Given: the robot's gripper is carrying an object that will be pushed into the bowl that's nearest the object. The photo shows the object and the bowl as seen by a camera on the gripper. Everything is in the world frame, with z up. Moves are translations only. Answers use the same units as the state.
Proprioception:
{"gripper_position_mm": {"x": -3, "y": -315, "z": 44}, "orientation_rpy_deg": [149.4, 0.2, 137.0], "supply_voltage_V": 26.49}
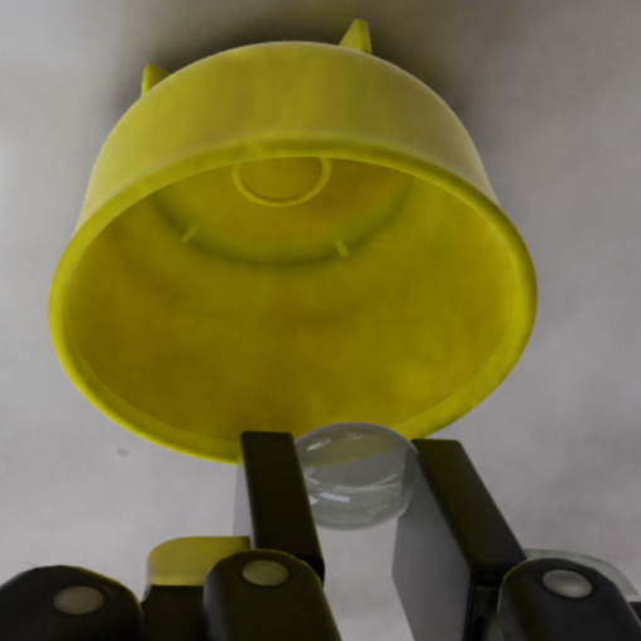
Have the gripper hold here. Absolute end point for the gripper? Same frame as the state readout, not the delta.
{"x": -3, "y": -315, "z": 44}
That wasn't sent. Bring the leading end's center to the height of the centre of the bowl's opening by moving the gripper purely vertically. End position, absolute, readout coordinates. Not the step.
{"x": -3, "y": -315, "z": 40}
